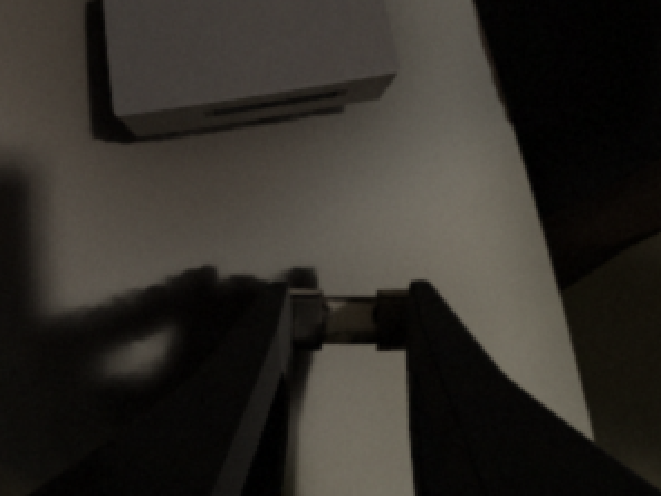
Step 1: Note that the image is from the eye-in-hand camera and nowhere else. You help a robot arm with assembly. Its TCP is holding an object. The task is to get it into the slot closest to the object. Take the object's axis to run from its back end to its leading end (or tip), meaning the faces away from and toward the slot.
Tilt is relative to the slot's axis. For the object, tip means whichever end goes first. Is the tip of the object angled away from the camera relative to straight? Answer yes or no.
yes
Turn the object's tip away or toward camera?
toward
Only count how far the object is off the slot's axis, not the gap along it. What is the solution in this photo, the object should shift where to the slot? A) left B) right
A
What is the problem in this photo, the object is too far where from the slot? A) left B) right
B
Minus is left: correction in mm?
-6 mm
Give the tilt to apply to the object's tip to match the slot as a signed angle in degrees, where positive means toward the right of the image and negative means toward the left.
-11.6°
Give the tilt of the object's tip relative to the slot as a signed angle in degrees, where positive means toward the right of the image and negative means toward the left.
+11.6°
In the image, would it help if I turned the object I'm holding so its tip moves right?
No
